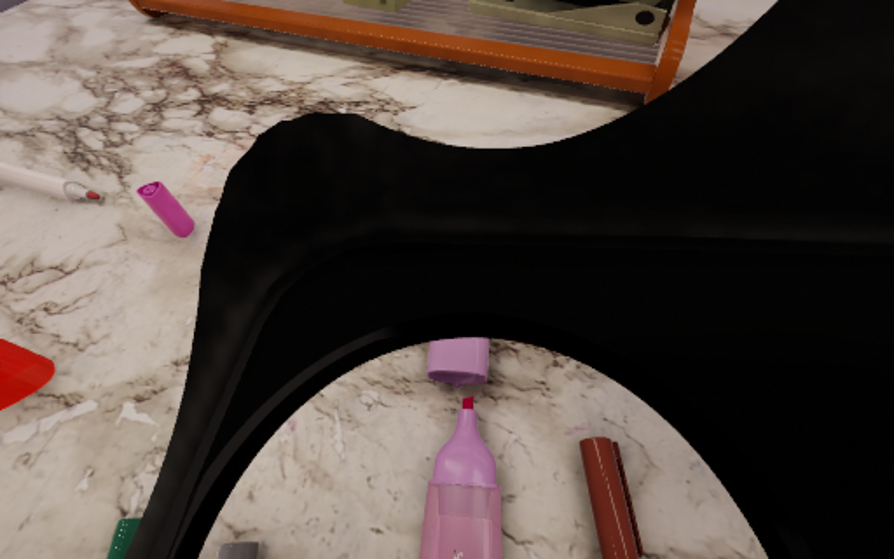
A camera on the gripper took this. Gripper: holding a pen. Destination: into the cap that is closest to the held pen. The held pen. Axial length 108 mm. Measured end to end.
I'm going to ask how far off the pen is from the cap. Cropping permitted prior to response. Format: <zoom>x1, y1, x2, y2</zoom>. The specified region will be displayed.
<zoom>360, 350, 540, 530</zoom>
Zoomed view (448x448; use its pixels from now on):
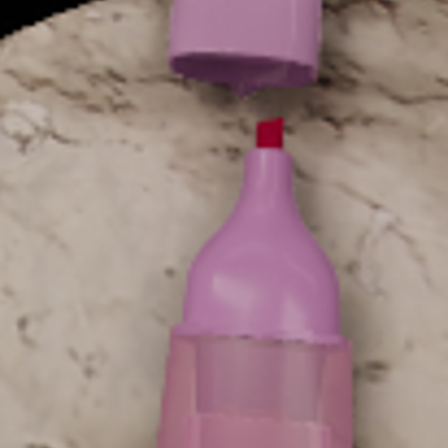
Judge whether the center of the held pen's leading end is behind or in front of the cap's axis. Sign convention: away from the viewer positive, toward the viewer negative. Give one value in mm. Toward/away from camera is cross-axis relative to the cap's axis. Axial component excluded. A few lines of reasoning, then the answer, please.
Leading end at [271, 116], cap at [242, 70]
Gap along the axis ≈ 6.3 mm
Pushed straight in, it lands at [273, 76]
Its miss has a component of 3.3 px away from the viewer
Scale that way ≈ 2.06 px/mm
Offset = 3.3 / 2.06 = 1.6 mm
Final answer: 1.6
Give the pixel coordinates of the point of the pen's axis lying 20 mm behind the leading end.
[264, 255]
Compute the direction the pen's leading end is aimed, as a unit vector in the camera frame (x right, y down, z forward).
[0.08, -0.83, 0.55]
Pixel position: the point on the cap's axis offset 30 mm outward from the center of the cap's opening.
[225, 278]
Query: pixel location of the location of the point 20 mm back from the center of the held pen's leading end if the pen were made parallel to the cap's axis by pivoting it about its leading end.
[262, 255]
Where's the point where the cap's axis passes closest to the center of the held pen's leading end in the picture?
[238, 110]
